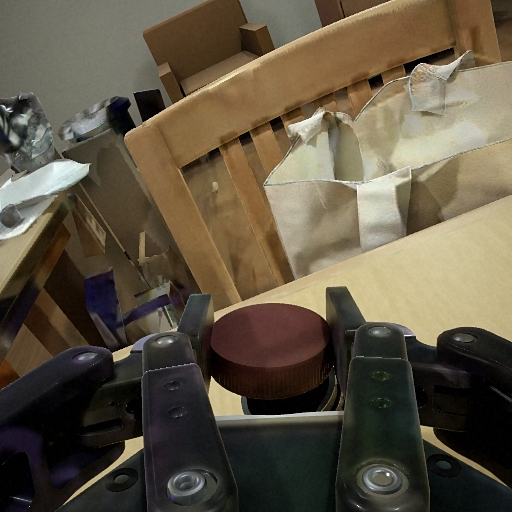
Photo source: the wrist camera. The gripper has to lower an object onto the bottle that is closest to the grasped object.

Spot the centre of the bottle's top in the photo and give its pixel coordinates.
(286, 386)
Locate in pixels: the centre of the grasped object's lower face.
(270, 358)
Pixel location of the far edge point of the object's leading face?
(252, 328)
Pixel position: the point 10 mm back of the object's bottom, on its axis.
(269, 332)
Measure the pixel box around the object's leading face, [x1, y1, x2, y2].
[208, 326, 333, 399]
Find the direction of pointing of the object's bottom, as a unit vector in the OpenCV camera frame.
[0.05, 0.93, 0.37]
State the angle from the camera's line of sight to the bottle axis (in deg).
45°
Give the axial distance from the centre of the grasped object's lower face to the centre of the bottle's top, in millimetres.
14.5 mm
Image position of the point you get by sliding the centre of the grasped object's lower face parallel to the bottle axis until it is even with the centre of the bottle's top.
(285, 386)
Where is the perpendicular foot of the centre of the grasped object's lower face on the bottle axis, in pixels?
(271, 358)
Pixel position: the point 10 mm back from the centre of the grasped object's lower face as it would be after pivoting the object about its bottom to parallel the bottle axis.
(259, 338)
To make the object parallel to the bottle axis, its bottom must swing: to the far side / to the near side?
far side
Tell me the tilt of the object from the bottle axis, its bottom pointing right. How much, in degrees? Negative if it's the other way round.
-21
